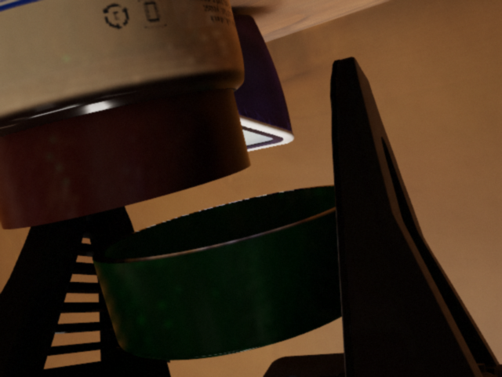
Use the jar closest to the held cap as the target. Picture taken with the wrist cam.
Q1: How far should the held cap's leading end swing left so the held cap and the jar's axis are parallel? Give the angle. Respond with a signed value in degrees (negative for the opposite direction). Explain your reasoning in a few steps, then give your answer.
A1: Leading end at [229, 217]
20 mm back along its center line: [249, 296]
If it were straight, that would be at [249, 296]
The difference has a component of 0.0 px right
At about 4.1 px/mm, that's 0.0 / 4.1 = 0.0 mm
Its rear end leans asin(0.0 / 20) = 0° that way
=> 0
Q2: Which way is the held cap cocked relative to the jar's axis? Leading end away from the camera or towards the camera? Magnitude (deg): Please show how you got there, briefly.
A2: Leading end at [229, 217]
20 mm back along its center line: [249, 296]
If it were straight, that would be at [249, 296]
The difference has a component of 0.5 px towards the camera
At about 1.28 px/mm, that's 0.5 / 1.28 = 0.4 mm
Its rear end leans asin(0.4 / 20) = 1° that way, so its leading end points away from the camera
=> Away, 1 degree
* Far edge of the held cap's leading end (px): [217, 205]
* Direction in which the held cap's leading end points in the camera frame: [-0.23, -0.97, -0.09]
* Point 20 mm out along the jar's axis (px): [153, 271]
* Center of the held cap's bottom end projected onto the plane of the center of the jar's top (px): [218, 172]
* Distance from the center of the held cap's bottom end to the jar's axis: 21.6 mm
